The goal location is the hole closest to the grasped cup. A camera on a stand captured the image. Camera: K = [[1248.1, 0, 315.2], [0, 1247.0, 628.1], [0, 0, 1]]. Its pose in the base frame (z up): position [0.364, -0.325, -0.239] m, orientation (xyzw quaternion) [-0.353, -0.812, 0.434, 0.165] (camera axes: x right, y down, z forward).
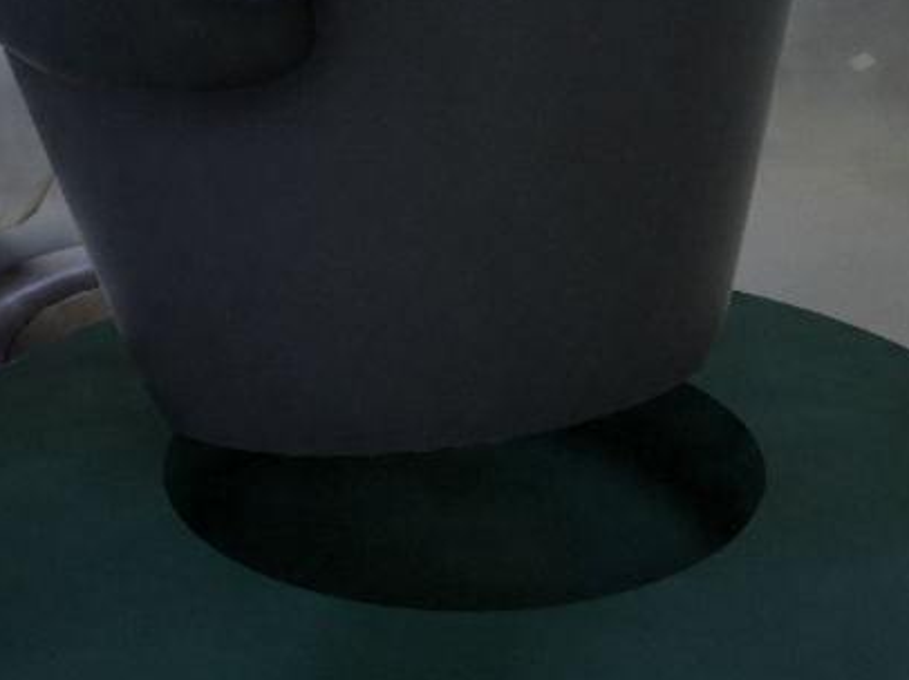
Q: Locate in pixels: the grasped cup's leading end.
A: (429, 374)
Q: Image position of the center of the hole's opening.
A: (457, 447)
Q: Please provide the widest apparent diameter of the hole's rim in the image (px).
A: 602
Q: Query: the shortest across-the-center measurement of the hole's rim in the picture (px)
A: 274
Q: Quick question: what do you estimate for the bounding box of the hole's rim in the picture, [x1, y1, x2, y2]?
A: [163, 336, 765, 610]
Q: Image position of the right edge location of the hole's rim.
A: (760, 449)
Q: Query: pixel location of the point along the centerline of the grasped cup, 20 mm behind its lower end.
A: (410, 175)
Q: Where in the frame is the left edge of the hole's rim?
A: (167, 445)
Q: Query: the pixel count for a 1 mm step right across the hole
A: 9.4
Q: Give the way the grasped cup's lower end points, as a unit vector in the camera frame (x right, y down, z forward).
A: [0.13, 0.89, 0.43]
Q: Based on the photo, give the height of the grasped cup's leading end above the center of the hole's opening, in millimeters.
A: 7.5
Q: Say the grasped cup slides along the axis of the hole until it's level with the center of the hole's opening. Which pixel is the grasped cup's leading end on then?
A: (428, 439)
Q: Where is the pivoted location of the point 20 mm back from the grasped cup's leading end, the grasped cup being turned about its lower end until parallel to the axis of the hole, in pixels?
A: (432, 179)
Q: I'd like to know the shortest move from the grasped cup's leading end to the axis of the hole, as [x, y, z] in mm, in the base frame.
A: [-0.5, 3.6, 0.0]
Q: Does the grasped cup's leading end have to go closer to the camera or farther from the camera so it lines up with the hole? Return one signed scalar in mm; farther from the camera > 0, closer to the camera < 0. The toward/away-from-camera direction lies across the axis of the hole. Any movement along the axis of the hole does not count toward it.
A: -1.9
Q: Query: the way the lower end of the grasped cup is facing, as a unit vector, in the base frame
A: [0.05, 0.18, -0.98]
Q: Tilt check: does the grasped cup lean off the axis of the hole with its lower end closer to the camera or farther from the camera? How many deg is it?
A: 9° closer
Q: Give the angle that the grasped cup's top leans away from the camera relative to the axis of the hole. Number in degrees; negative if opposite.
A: 9
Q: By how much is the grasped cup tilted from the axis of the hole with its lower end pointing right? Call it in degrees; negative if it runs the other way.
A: 6
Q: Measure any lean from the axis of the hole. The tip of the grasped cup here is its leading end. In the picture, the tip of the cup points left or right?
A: right
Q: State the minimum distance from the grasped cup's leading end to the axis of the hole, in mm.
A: 3.7
